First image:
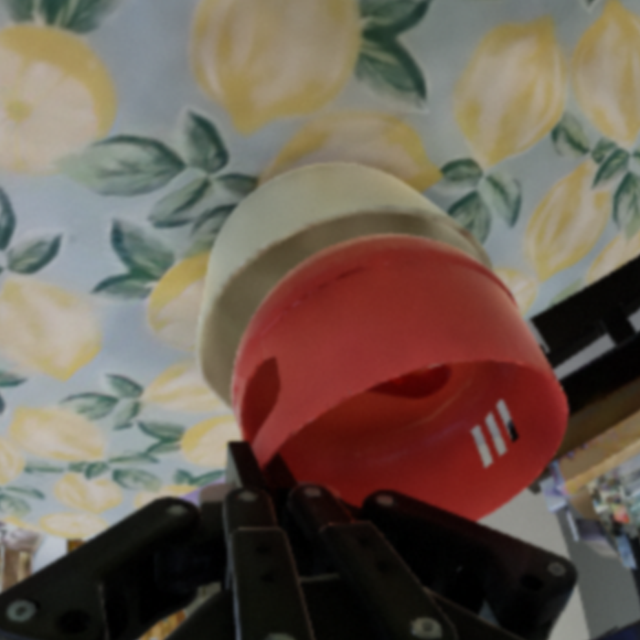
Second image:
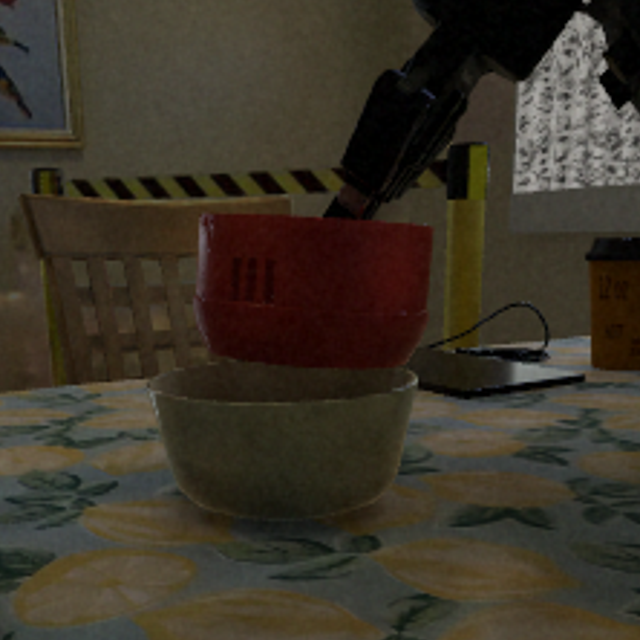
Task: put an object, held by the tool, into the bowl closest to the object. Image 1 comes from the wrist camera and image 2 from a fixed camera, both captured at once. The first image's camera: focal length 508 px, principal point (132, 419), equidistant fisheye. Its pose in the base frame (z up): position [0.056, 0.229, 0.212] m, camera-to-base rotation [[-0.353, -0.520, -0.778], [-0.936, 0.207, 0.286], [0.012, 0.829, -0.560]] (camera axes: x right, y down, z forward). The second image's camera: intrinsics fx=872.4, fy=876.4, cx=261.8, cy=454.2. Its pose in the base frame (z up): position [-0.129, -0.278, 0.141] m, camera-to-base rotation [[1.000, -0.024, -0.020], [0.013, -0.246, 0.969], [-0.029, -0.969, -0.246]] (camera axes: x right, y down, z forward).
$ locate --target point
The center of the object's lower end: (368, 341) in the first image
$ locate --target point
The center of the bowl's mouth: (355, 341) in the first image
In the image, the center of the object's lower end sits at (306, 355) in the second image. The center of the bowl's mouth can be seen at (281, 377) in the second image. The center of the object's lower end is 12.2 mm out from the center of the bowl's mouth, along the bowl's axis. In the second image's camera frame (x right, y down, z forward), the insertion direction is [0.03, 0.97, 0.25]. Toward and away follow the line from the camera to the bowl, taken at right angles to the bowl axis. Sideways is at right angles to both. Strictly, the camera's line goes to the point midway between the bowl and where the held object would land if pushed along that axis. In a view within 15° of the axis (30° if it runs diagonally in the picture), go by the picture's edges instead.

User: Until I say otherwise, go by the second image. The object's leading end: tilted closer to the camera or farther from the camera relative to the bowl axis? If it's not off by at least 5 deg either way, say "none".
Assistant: none

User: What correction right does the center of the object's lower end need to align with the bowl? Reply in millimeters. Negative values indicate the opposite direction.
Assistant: -13
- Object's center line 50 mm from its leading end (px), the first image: (402, 437)

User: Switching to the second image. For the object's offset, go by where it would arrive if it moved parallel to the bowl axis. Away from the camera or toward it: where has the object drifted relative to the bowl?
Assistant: Toward it
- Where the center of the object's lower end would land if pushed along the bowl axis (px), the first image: (359, 320)
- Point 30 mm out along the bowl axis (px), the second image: (280, 321)
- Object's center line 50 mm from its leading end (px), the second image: (313, 259)
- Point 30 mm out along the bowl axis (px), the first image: (373, 394)
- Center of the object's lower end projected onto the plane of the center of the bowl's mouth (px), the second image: (306, 378)
